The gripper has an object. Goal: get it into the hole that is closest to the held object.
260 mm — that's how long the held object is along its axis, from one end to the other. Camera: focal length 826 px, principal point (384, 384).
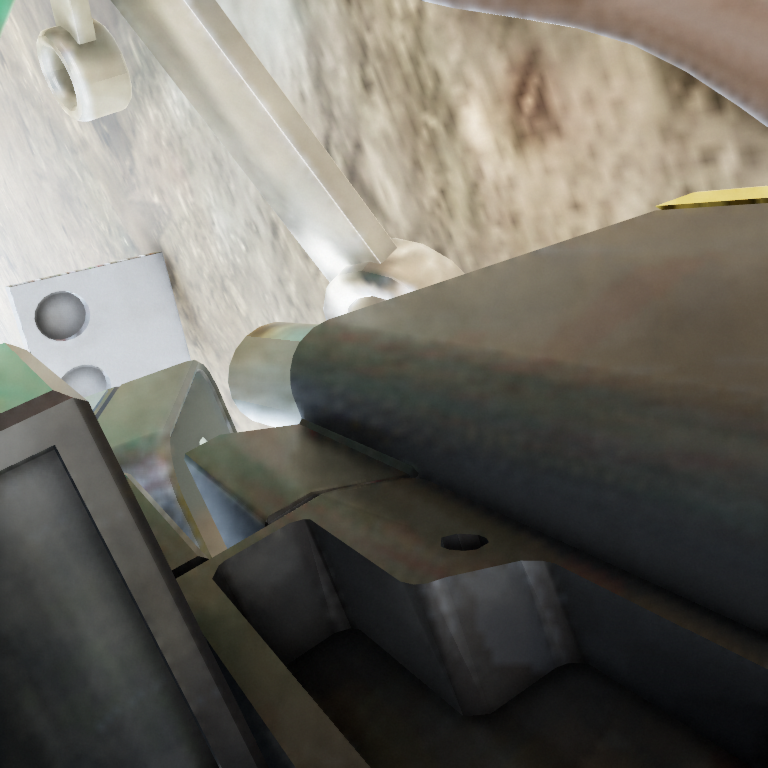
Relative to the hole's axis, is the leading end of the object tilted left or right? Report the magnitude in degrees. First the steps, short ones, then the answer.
Leading end at (276, 373)
10 mm back along its center line: (296, 376)
If it were straight, that would be at (293, 377)
The difference has a component of 3.1 px right
At about 3.84 px/mm, that's 3.1 / 3.84 = 0.8 mm
Its rear end leans asin(0.8 / 10) = 5° that way, so its leading end points left
So: left, 5°

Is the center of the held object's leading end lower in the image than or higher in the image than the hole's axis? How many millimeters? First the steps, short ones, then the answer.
Leading end at (276, 373), hole at (62, 316)
Gap along the axis ≈ 273.8 mm
Pushed straight in, it lands at (56, 322)
Its miss has a component of 6.4 px down in the image
Scale that way ≈ 1.91 px/mm
Offset = 6.4 / 1.91 = 3.4 mm
So: lower, 3.4 mm
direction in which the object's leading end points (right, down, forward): [-0.60, -0.09, 0.80]
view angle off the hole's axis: 11°
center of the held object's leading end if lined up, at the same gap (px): (288, 358)
